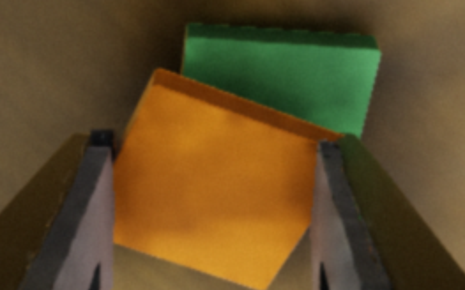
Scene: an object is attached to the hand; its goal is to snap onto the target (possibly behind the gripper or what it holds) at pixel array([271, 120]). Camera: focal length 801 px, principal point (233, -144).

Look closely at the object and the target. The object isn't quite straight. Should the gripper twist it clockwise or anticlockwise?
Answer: anticlockwise
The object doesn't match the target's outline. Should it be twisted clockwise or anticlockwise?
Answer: anticlockwise
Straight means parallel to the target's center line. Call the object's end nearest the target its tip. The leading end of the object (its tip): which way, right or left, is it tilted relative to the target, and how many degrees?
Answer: Right, 5°
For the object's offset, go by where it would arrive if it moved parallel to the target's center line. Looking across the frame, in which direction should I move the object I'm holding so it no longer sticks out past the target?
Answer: To the right.
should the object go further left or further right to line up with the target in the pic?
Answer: further right
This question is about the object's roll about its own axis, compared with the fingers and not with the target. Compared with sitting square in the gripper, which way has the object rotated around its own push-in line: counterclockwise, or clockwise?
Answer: It has rotated clockwise, by 22 degrees.
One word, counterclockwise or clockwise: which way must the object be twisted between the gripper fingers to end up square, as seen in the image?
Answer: counterclockwise
